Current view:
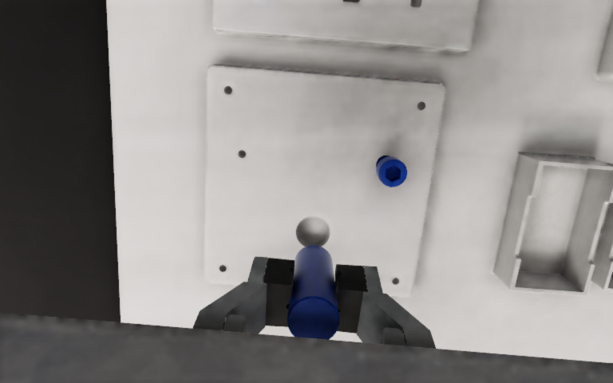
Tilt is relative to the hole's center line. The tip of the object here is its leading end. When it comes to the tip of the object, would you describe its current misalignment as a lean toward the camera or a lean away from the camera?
Away
